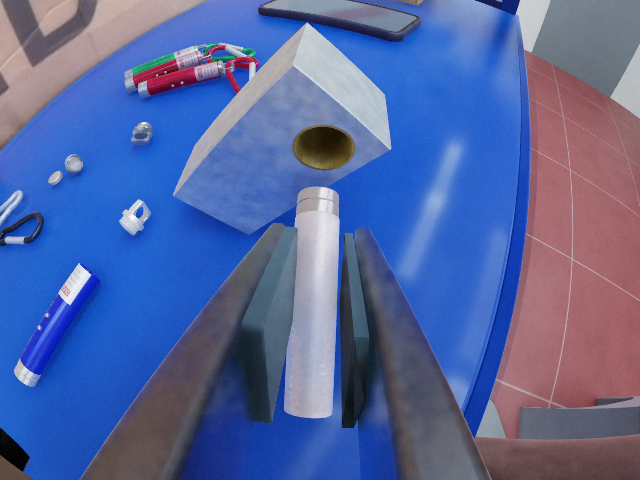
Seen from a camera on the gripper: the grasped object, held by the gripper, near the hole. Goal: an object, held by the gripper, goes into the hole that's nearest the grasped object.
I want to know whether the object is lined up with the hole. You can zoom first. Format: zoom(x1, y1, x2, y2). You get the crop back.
zoom(60, 70, 420, 430)
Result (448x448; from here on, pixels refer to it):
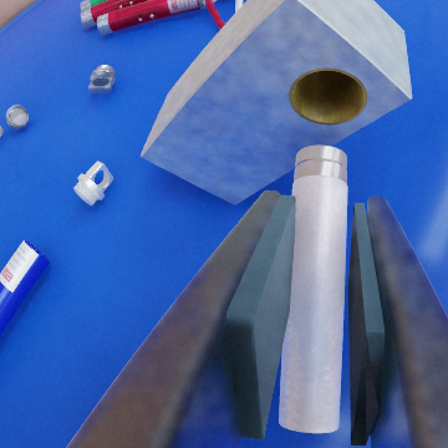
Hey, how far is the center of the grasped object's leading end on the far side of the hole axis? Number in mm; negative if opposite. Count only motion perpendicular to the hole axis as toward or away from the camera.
10
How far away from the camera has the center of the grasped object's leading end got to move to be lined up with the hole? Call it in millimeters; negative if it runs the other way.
-10
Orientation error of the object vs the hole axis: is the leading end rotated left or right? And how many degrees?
1 degree left
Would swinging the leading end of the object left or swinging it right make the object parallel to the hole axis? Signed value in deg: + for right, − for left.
1
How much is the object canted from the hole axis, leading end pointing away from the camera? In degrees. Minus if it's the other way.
-13
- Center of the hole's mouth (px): (327, 98)
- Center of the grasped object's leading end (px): (321, 151)
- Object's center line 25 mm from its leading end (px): (313, 256)
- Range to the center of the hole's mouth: 9.0 cm
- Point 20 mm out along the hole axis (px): (320, 167)
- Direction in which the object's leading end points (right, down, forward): [0.07, -0.95, 0.31]
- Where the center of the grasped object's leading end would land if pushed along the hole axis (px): (324, 128)
